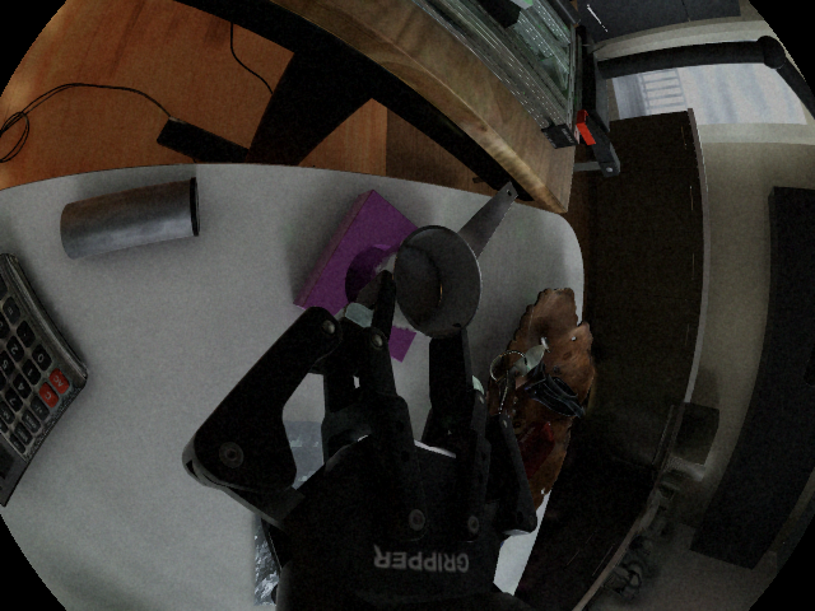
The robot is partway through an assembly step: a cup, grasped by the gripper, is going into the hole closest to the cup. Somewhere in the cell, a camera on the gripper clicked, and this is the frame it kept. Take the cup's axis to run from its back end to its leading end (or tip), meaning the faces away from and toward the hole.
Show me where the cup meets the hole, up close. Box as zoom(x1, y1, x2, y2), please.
zoom(310, 200, 480, 370)
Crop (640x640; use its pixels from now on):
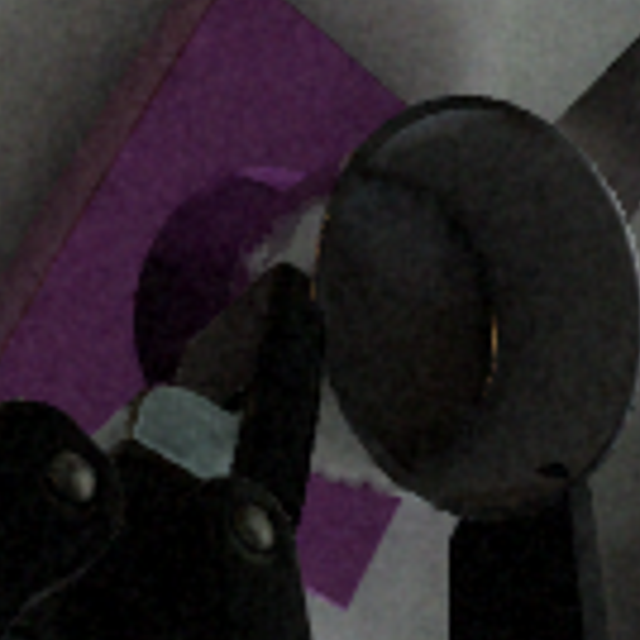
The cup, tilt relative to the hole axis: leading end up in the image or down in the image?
Down
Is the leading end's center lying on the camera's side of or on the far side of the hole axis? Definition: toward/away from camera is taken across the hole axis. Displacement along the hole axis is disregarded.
Camera's side
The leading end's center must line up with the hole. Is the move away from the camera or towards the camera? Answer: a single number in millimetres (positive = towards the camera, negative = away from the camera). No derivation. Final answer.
-4.6
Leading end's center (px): [368, 326]
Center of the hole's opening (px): [269, 315]
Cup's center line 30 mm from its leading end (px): [495, 305]
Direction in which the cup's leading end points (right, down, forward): [-0.55, 0.04, 0.84]
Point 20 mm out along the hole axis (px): [330, 322]
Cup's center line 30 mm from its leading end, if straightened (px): [500, 341]
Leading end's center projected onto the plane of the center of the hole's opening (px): [246, 313]
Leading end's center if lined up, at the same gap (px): [392, 329]
